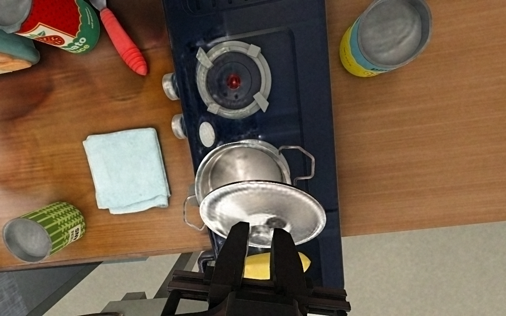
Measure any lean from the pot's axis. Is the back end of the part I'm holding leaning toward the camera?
No.

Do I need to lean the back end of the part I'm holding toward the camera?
Yes.

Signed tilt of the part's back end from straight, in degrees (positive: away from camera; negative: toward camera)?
+33°

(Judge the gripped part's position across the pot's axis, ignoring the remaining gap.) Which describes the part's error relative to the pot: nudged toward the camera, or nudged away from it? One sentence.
It's nudged away from the camera.

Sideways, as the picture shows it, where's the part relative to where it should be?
Too far right

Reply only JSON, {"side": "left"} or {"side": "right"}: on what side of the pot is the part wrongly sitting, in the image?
{"side": "right"}

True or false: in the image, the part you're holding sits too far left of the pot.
False
